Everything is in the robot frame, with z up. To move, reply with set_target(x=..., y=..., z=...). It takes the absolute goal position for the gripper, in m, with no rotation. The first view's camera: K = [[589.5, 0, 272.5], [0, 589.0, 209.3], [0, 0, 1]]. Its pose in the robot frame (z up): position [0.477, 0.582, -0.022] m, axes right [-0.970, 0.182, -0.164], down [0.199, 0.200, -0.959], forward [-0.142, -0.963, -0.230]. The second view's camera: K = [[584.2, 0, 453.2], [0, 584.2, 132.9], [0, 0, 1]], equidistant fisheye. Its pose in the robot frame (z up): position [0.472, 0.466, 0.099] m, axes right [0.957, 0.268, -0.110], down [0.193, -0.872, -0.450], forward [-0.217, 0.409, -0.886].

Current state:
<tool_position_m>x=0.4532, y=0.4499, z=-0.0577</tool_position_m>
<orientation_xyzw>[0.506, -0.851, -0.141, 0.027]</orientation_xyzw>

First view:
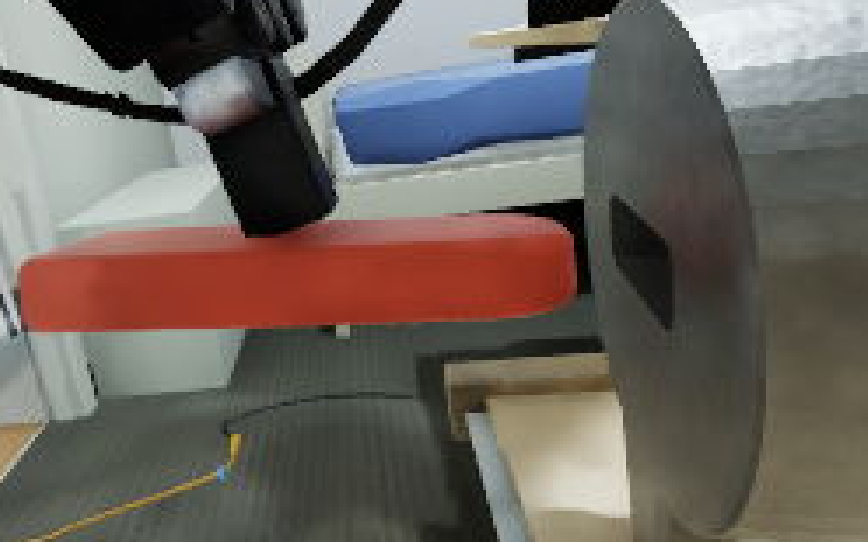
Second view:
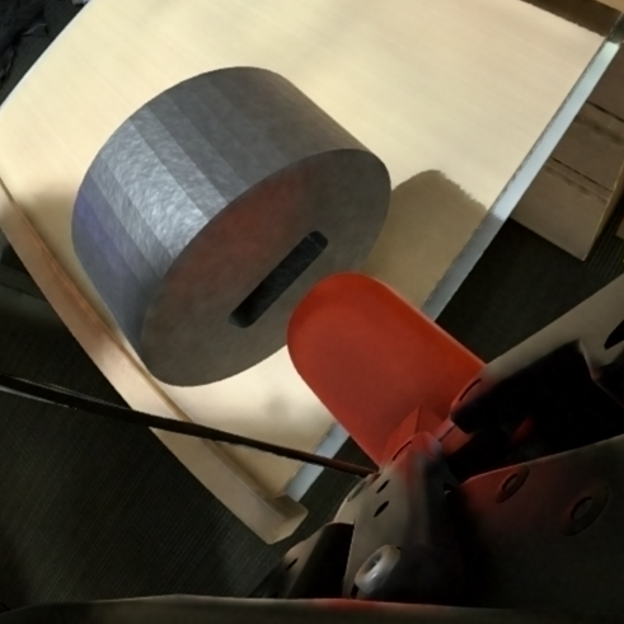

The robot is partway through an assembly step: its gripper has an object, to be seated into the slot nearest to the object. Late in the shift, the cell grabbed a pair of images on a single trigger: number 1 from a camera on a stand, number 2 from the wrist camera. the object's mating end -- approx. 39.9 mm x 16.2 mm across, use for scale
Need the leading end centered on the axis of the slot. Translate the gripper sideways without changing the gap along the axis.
set_target(x=0.4514, y=0.4462, z=-0.0593)
